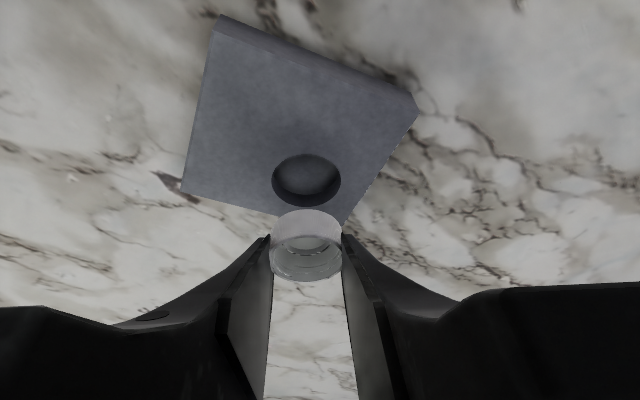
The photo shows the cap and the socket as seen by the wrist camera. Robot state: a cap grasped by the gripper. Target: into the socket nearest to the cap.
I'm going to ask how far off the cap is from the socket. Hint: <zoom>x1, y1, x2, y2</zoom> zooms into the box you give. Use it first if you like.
<zoom>230, 140, 410, 320</zoom>
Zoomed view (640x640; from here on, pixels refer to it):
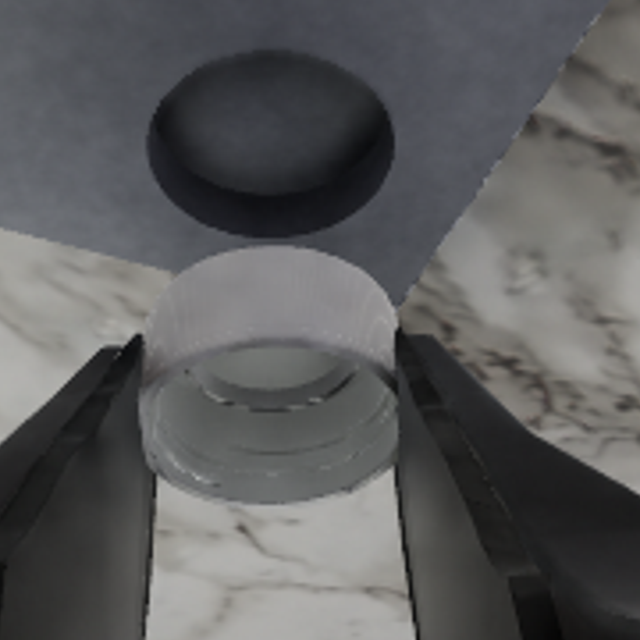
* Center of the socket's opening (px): (271, 151)
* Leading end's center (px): (271, 329)
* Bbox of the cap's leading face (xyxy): [145, 240, 396, 407]
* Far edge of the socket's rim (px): (272, 238)
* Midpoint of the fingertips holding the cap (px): (269, 325)
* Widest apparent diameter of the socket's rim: 247 px
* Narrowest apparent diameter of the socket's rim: 187 px
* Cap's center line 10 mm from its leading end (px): (273, 396)
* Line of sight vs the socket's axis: 40.8°
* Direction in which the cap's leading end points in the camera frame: [-0.05, -0.68, 0.73]

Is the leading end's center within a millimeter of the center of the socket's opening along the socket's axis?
No
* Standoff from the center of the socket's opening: 24 mm
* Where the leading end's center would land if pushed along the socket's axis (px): (269, 189)
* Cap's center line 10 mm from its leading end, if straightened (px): (272, 396)
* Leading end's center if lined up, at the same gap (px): (273, 290)

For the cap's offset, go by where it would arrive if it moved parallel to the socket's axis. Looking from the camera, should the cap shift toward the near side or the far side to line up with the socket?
Near side

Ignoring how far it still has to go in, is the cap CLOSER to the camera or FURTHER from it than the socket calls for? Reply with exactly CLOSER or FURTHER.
FURTHER
